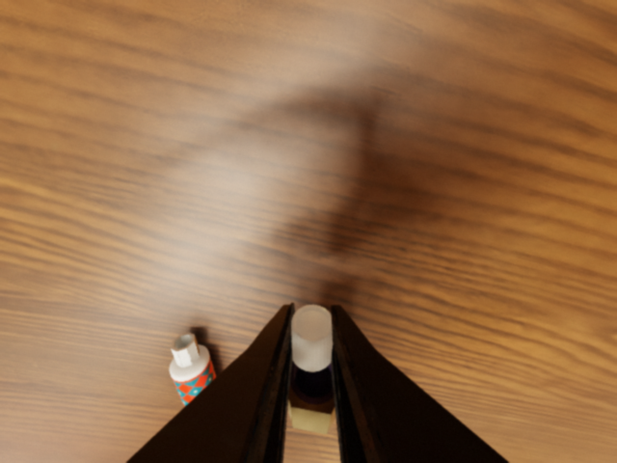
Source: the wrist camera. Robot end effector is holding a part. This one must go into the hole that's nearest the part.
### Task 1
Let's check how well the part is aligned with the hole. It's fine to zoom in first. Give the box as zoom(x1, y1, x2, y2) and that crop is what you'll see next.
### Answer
zoom(260, 290, 380, 410)
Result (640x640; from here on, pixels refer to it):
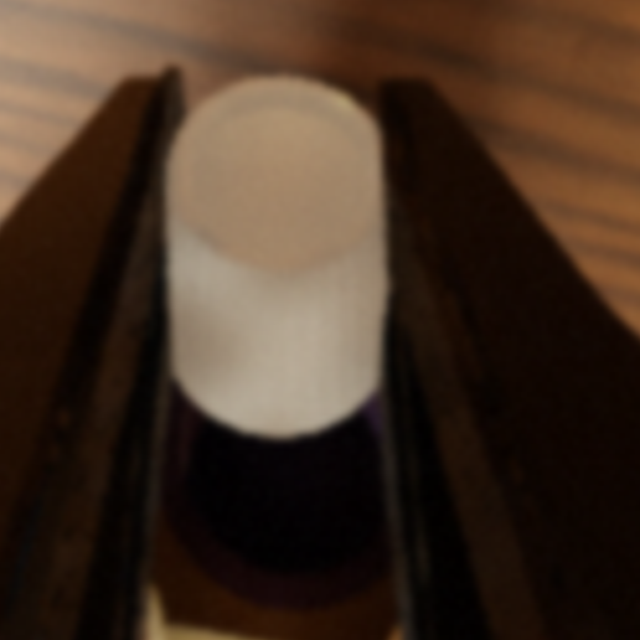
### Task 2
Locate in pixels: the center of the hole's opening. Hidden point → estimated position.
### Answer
(292, 437)
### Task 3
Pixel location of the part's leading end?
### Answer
(277, 314)
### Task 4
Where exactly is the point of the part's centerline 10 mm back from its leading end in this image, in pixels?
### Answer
(279, 232)
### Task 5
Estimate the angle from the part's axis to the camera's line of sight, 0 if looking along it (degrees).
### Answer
31°
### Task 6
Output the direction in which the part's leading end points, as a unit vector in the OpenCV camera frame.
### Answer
[0.00, 0.86, 0.50]
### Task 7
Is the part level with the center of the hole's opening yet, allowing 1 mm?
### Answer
no
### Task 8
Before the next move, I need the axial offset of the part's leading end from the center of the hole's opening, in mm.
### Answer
16.3 mm
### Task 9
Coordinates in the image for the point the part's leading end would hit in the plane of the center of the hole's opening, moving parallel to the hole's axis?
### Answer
(273, 410)
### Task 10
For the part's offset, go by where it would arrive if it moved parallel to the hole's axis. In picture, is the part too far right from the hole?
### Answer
No
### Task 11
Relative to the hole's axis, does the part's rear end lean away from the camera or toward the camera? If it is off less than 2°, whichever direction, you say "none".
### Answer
away
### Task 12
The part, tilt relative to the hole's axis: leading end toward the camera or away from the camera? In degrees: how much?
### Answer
toward, 5°
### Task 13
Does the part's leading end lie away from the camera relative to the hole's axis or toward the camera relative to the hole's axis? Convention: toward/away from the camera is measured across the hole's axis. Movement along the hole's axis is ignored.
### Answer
away
